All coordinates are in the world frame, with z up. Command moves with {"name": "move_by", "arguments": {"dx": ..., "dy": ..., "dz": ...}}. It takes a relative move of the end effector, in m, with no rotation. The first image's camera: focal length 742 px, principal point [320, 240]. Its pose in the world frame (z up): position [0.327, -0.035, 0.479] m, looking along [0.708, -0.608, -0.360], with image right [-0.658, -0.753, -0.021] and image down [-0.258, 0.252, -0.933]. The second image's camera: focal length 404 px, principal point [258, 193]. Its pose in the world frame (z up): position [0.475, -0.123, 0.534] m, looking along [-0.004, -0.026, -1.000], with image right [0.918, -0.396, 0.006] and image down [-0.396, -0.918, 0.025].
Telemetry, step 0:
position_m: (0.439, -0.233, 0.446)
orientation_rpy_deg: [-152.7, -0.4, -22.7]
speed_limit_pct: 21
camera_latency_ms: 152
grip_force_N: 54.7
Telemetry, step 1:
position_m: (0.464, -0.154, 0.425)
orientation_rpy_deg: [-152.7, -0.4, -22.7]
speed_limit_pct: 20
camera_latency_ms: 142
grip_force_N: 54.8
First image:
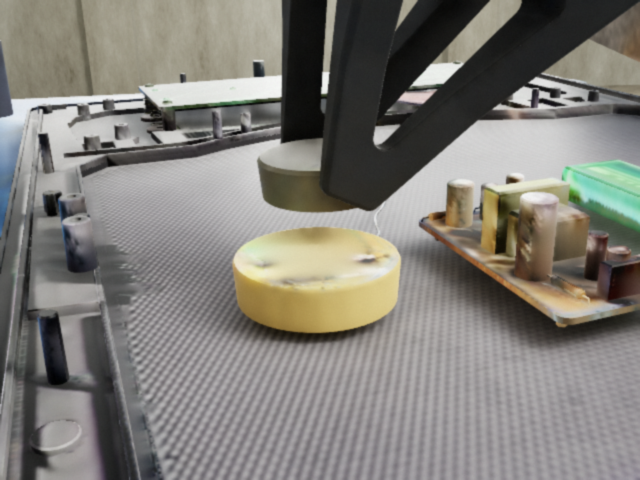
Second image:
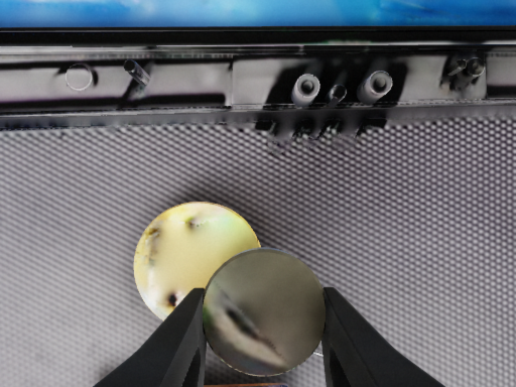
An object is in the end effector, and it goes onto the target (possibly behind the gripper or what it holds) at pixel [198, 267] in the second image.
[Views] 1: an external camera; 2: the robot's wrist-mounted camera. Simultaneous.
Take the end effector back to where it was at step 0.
{"name": "move_by", "arguments": {"dx": -0.025, "dy": -0.079, "dz": 0.021}}

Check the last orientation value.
[-152.7, -0.4, -22.7]

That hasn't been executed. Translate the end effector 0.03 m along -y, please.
{"name": "move_by", "arguments": {"dx": 0.000, "dy": -0.030, "dz": 0.000}}

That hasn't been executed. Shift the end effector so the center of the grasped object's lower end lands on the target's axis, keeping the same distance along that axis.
{"name": "move_by", "arguments": {"dx": -0.014, "dy": 0.015, "dz": 0.000}}
